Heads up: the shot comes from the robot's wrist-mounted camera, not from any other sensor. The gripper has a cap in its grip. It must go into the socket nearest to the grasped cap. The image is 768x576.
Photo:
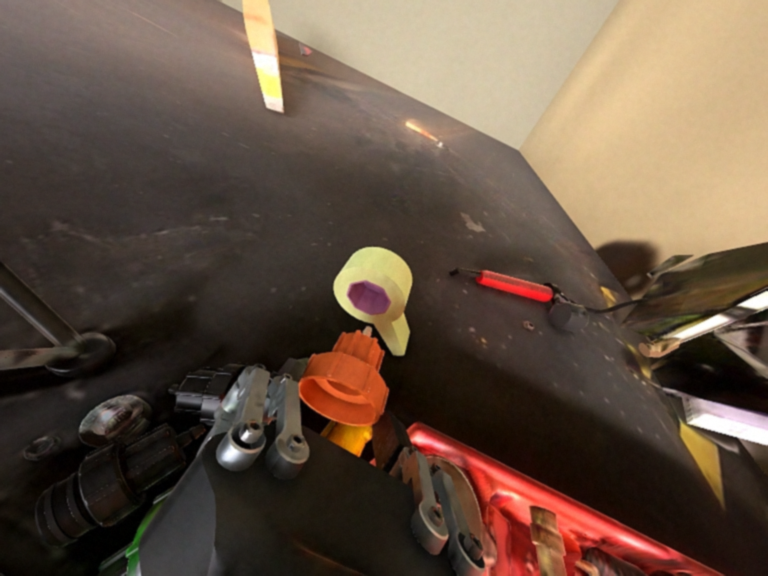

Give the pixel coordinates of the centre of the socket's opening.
(368, 298)

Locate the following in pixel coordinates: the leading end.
(369, 328)

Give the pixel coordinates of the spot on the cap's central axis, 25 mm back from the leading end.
(359, 349)

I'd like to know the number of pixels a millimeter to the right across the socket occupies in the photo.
1.0

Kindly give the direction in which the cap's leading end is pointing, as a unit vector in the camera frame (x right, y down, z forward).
[0.26, -0.57, 0.78]

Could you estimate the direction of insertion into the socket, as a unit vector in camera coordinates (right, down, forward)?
[0.27, -0.63, 0.73]

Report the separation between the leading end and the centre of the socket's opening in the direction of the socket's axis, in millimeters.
29

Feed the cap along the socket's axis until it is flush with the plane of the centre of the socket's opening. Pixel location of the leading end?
(378, 306)

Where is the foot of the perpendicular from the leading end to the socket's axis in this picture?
(357, 320)

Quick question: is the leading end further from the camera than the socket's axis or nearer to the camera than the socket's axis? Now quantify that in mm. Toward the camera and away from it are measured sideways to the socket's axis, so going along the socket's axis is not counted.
5 mm further

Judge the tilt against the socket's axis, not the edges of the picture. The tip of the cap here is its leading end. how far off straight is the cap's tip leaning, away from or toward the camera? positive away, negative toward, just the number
+4°

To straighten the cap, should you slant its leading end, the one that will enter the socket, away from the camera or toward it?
toward
